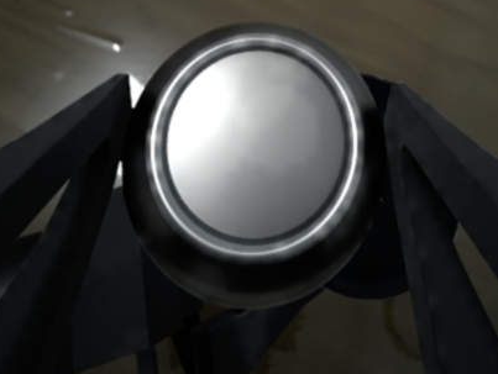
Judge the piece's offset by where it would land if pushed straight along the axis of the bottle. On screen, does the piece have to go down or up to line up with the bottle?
Down

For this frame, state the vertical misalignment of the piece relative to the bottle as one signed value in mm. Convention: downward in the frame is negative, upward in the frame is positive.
+2 mm

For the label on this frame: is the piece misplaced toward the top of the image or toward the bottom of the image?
Top

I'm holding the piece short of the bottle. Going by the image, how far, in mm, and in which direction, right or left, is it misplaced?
31 mm, left

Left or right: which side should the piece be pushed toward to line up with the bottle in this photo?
right

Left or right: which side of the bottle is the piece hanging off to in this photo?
left
